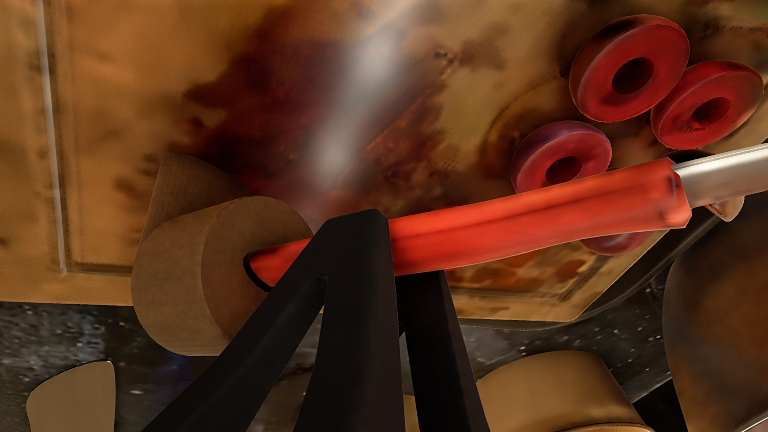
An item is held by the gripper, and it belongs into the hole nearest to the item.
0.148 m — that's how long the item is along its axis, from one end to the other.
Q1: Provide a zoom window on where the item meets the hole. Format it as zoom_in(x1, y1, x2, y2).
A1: zoom_in(180, 92, 520, 432)
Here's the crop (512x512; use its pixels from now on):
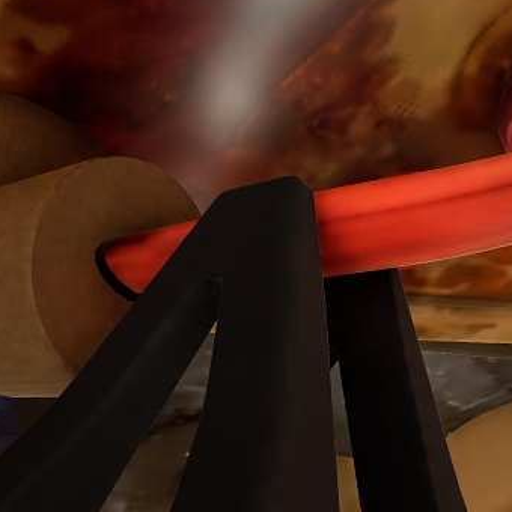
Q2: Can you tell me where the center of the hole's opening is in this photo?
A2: (135, 271)
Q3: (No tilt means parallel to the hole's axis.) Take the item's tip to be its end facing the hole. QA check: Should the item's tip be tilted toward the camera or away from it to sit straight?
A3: The tip should be tilted 3° toward the camera.
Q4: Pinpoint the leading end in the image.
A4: (137, 270)
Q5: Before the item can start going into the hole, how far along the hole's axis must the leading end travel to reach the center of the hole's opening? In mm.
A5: 0.6 mm
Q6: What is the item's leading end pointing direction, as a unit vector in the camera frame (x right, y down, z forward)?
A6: [-0.77, 0.18, 0.61]
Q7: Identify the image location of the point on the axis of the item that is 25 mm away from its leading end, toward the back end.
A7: (245, 250)
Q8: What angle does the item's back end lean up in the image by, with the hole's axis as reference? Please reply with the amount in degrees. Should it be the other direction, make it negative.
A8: 1
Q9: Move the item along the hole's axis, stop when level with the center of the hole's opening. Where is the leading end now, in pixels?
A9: (135, 270)
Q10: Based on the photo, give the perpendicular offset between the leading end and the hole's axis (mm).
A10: 0.2 mm
